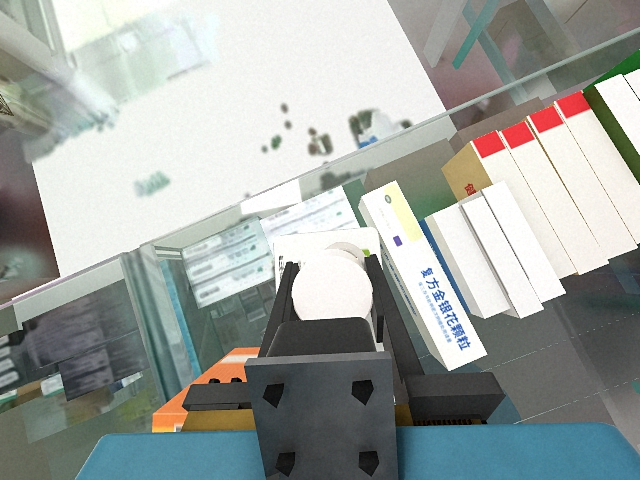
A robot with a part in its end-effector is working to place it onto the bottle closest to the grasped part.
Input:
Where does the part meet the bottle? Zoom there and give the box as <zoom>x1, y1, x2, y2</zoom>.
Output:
<zoom>260, 220, 380, 340</zoom>
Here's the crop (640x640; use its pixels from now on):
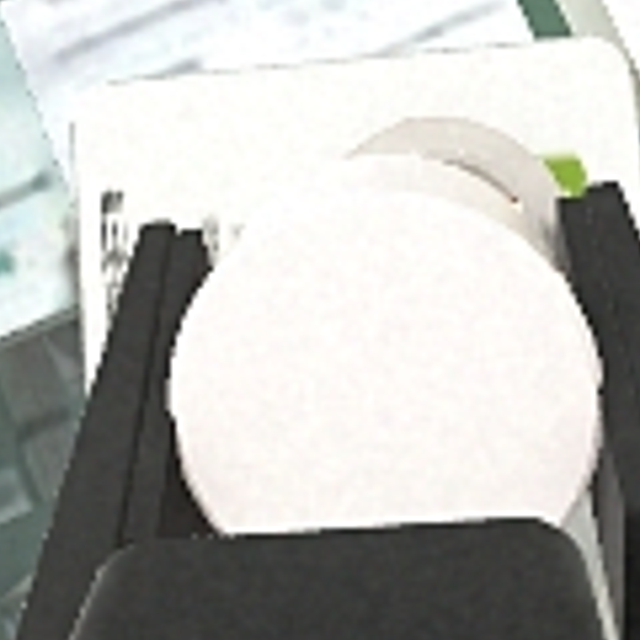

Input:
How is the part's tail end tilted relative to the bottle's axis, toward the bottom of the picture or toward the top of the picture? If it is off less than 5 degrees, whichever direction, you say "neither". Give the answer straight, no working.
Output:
Down

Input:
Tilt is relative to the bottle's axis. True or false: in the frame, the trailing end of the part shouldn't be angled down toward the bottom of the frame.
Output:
True

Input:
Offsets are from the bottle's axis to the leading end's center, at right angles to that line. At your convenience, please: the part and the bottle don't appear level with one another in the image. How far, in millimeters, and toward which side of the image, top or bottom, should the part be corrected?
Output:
Toward the top, 8.9 mm

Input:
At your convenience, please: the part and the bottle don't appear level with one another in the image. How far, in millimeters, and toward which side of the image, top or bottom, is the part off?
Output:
Toward the bottom, 8.9 mm

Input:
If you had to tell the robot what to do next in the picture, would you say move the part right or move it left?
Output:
I'd say move it right.

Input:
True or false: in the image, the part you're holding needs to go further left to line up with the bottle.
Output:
False
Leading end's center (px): (389, 330)
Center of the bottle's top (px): (442, 249)
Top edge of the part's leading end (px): (387, 153)
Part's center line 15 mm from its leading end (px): (386, 370)
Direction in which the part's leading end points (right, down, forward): [0.08, -0.09, 0.99]

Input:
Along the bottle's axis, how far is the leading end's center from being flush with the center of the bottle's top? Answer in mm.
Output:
Can't tell exactly from nearly end-on: roughly 19 to 36 mm. A look from the side would settle it.
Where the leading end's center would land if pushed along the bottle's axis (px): (393, 318)
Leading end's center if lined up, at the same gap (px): (444, 251)
